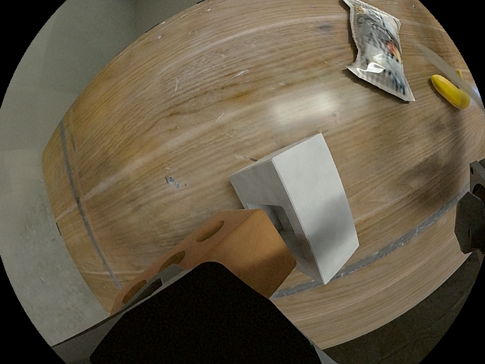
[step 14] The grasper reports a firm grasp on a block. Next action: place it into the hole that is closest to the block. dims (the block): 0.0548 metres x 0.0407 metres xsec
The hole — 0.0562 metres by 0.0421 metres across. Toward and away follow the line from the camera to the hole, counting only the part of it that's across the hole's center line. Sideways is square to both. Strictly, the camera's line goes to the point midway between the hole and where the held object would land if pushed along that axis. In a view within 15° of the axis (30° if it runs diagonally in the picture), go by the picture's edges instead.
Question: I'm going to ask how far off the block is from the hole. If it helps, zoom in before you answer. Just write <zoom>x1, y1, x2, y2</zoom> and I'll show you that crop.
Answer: <zoom>180, 120, 380, 320</zoom>
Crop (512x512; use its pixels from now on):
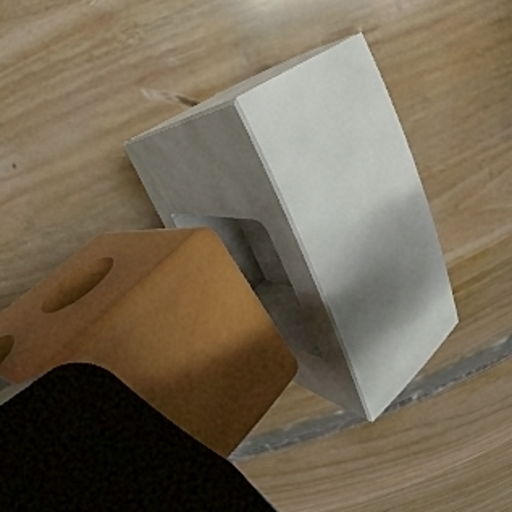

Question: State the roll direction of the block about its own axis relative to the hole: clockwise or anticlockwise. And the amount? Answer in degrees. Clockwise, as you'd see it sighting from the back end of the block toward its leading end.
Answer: 0°

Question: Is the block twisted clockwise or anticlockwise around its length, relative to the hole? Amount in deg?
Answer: 0°

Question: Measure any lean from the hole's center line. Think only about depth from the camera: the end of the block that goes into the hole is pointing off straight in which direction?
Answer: Away from the camera

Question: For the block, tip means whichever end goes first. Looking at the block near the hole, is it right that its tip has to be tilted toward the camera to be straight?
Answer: Yes

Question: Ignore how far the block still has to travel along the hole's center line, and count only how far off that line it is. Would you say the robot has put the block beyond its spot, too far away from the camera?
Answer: No

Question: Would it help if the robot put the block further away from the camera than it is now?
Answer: Yes

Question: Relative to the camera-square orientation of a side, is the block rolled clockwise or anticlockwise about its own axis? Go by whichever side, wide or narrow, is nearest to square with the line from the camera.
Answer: Clockwise

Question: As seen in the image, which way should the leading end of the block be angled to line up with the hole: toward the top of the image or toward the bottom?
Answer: bottom

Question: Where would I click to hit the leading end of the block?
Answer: (192, 289)

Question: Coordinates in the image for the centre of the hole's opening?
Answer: (237, 278)

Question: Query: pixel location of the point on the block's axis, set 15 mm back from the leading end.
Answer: (150, 330)

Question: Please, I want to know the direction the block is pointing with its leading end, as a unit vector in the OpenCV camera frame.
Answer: [0.68, -0.53, 0.50]

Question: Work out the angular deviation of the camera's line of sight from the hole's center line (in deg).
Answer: 70

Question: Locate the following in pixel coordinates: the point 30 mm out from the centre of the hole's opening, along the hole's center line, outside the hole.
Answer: (151, 336)

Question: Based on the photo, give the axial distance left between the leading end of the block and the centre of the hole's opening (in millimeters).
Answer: 17

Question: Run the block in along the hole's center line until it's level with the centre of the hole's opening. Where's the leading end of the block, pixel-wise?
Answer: (243, 254)

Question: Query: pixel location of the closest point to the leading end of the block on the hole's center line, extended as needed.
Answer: (190, 310)
